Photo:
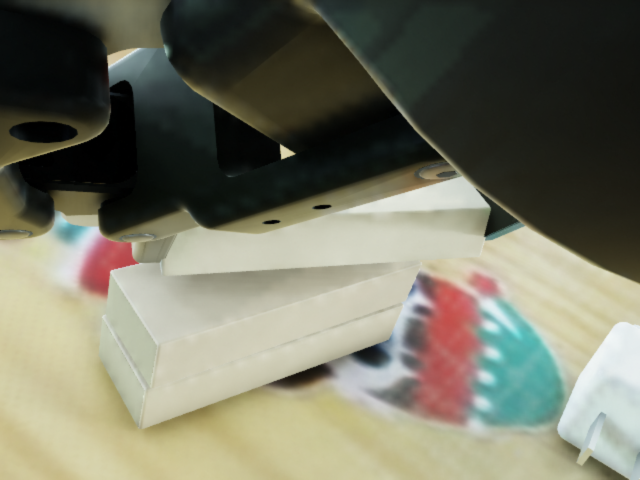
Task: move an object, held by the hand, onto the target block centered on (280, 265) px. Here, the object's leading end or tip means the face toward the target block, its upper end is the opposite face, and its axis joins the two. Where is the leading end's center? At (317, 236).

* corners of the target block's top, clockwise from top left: (107, 268), (367, 207), (425, 263), (158, 347)
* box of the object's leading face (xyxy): [152, 203, 480, 277]
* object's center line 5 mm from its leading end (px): (319, 218)
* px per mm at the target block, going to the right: 4.2
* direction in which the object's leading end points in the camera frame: [-0.11, 0.83, 0.55]
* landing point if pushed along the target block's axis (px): (309, 259)
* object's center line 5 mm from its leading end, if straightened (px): (322, 220)

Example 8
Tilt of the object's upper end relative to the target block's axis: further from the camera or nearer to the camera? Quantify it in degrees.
further, 3°

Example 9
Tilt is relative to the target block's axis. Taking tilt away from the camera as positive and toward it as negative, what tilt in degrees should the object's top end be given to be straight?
-3°

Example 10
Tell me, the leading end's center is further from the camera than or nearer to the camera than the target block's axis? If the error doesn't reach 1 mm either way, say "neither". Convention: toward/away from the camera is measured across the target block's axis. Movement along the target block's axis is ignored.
further

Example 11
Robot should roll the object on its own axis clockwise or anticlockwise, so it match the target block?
anticlockwise

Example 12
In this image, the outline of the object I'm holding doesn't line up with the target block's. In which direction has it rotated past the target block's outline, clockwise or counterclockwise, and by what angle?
Clockwise, 22°.

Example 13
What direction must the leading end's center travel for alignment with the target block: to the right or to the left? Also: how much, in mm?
left, 6.4 mm

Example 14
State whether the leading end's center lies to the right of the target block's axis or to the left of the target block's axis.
right
